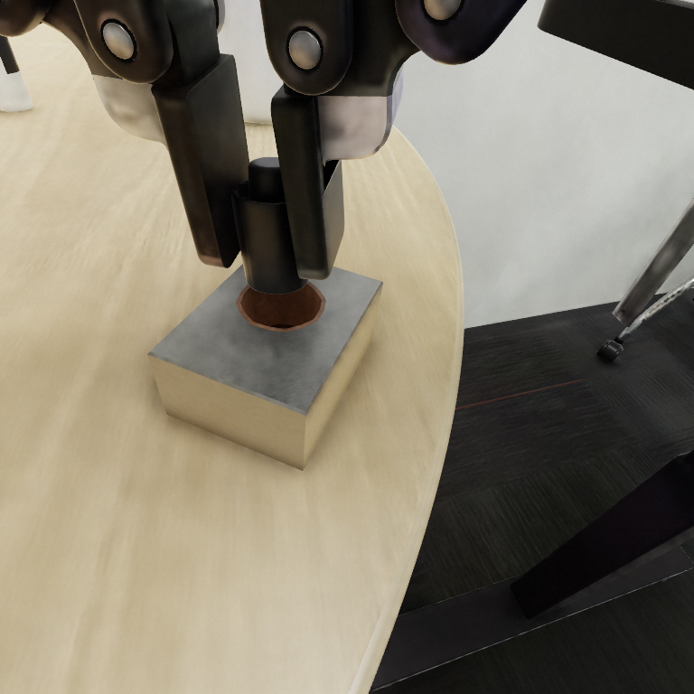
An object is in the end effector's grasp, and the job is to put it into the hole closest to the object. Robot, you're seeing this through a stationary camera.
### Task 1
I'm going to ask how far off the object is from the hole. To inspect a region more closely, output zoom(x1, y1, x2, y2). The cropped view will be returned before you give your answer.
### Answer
zoom(140, 130, 410, 400)
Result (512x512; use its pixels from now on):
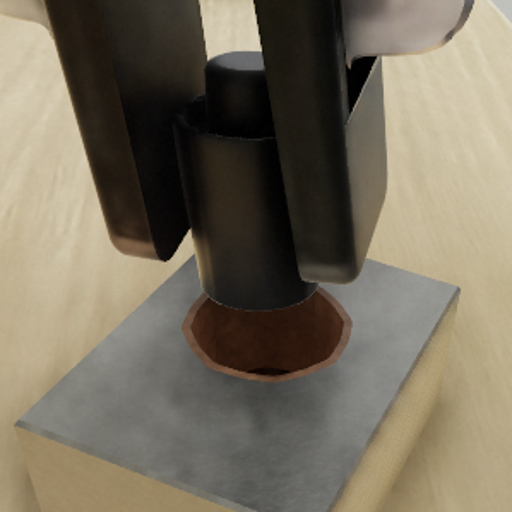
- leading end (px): (260, 281)
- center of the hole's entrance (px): (268, 324)
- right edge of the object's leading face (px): (320, 280)
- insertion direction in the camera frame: [-0.10, 0.71, 0.70]
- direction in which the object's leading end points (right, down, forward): [-0.05, 0.78, 0.62]
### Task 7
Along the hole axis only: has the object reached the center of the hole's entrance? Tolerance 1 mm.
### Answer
no
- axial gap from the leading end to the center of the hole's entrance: 5.1 mm
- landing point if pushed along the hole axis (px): (261, 311)
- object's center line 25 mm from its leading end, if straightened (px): (257, 100)
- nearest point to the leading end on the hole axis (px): (268, 294)
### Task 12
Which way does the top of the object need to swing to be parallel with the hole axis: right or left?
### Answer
right
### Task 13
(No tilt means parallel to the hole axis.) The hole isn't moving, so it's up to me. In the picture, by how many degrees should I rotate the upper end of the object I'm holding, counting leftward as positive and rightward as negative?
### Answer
-2.0°
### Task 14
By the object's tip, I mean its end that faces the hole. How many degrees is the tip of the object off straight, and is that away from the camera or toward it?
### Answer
6.3°, toward the camera
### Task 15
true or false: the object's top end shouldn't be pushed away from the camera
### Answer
true
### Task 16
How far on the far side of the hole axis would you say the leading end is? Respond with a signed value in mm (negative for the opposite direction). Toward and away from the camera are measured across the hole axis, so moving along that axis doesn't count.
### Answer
2.9
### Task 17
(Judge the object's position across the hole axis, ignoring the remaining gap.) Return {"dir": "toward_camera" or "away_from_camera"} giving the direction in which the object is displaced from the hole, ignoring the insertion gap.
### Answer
{"dir": "away_from_camera"}
